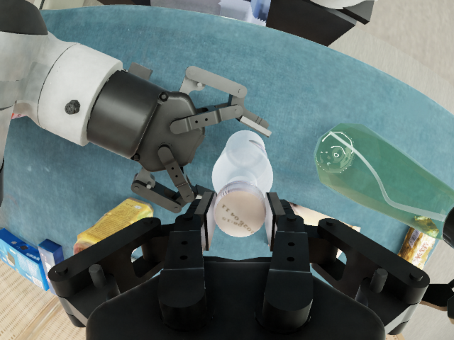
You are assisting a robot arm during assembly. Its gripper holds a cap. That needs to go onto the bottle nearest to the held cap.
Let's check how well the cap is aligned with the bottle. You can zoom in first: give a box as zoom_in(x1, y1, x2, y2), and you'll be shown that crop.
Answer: zoom_in(180, 150, 280, 250)
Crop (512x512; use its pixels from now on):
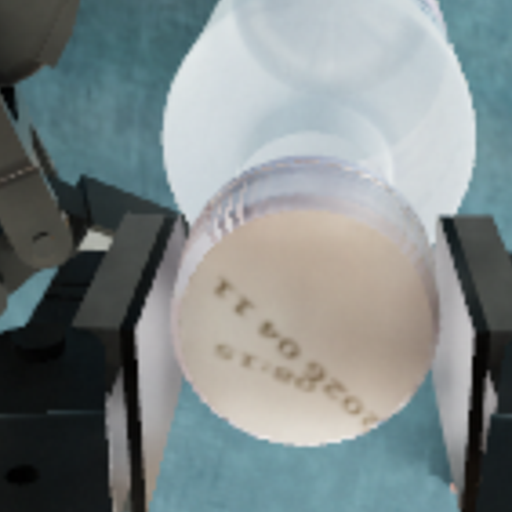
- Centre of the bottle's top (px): (311, 211)
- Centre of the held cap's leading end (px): (308, 277)
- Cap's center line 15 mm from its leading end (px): (307, 319)
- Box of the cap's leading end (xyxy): [182, 155, 433, 392]
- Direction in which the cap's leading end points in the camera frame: [0.06, -0.18, 0.98]
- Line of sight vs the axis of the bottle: 19°
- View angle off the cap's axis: 19°
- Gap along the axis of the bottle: 28 mm
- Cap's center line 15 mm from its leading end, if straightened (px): (304, 326)
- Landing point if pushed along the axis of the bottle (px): (313, 208)
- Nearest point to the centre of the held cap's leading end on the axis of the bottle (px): (305, 281)
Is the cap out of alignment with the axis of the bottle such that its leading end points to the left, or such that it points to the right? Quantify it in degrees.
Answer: Left, 1°
